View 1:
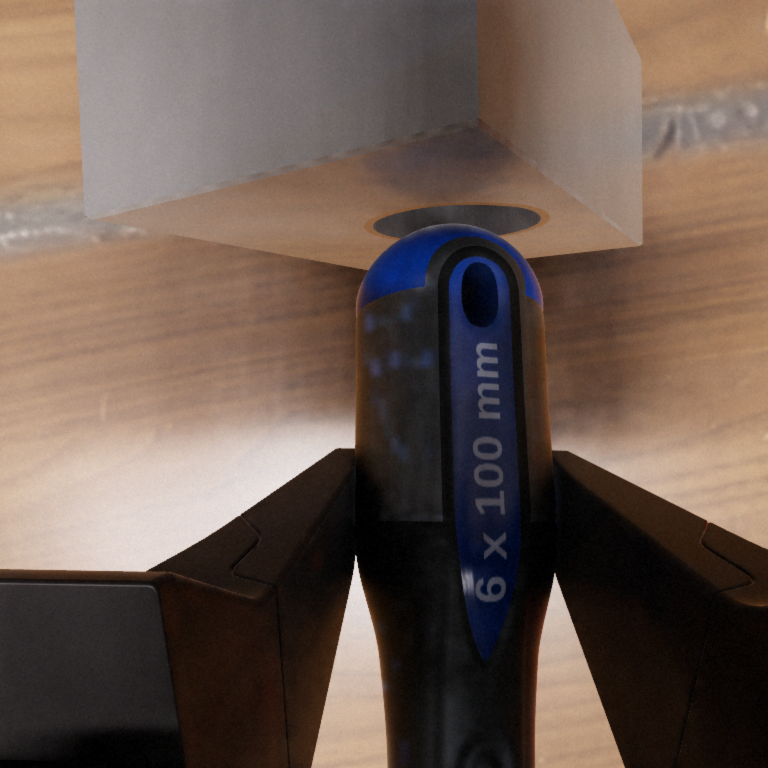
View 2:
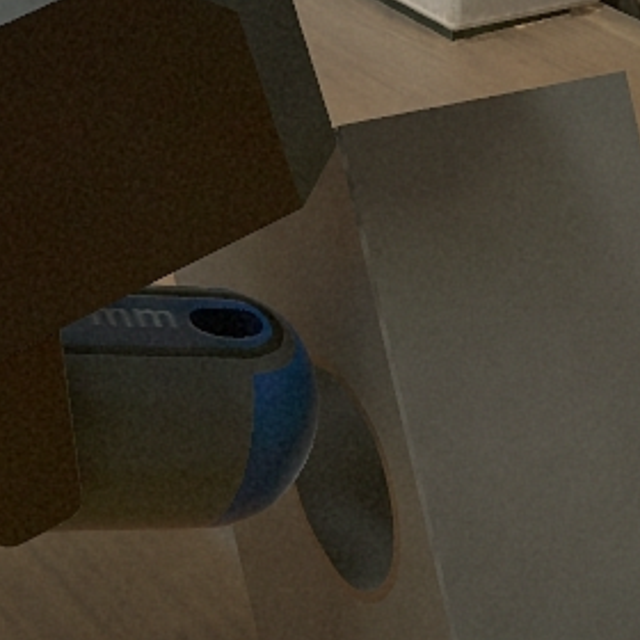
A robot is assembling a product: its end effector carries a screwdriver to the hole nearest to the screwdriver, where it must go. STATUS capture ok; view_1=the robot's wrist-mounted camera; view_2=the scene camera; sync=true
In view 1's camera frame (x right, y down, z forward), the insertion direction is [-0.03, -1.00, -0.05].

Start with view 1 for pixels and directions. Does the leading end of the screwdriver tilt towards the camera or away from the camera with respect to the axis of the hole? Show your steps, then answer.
If it were straight, the screwdriver would be seen about 80° from end-on
It's seen about 63° from end-on
Its tail end leans 80 - 63 = 17° towards the camera, so its leading end points away from the camera
=> Away
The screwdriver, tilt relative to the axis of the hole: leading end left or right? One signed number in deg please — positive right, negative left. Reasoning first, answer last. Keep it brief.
Leading end at [446, 239]
50 mm back along its center line: [453, 508]
If it were straight, that would be at [451, 500]
The difference has a component of 1.8 px right
At about 5.52 px/mm, that's 1.8 / 5.52 = 0.3 mm
Its tail end leans asin(0.3 / 50) = 0° that way
=> 0
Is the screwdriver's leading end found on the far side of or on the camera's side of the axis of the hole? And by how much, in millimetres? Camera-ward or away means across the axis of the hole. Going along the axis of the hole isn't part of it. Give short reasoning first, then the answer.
View 1: leading end at [446, 239], hole at [455, 224]
View 2: leading end at [297, 408], hole at [337, 479]
Let g be the gap along the axis, d the offset away from view 1's camera, and s the offset to the right in view 1
s ≈ -1.9 mm
In view 1 it looks 2.7 mm out along the axis: 0.98 g + 0.2 d = 2.7
In view 2 it looks -11.5 mm across the axis (down is positive): 0.83 d + 0.56 s = -11.5
Solving: g = 5.3 mm, d = -12.6 mm
=> Camera's side, 12.6 mm
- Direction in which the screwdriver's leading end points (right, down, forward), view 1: [0.00, -0.97, 0.24]
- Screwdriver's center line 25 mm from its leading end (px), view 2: [139, 406]
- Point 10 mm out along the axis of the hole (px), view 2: [276, 497]
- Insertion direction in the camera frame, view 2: [0.87, -0.22, 0.45]
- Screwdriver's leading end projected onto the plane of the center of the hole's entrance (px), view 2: [329, 399]
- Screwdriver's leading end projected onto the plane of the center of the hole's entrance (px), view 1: [445, 211]
